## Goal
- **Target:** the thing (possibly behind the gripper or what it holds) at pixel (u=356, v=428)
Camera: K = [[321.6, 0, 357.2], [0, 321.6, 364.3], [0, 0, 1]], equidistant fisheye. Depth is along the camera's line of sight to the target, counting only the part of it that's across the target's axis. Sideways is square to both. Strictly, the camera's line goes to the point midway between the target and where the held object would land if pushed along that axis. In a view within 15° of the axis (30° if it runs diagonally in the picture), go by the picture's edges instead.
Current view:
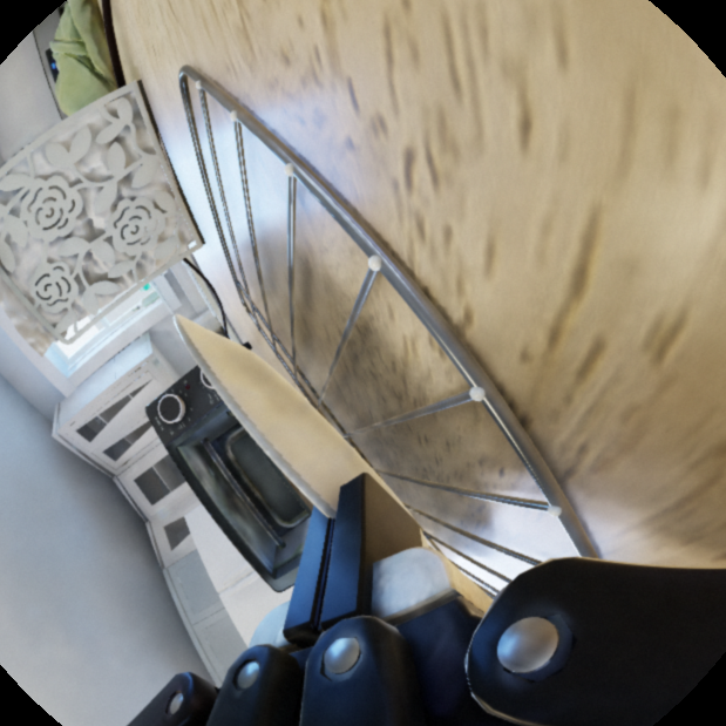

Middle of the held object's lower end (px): (332, 442)
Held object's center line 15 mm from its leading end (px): (308, 464)
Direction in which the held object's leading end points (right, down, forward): [0.71, -0.64, 0.30]
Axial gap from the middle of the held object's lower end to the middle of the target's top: 10.2 mm
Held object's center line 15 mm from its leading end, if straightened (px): (305, 461)
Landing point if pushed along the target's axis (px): (349, 429)
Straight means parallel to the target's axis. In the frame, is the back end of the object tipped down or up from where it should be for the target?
down
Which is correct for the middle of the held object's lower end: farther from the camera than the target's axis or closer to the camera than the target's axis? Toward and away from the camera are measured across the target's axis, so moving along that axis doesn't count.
Farther
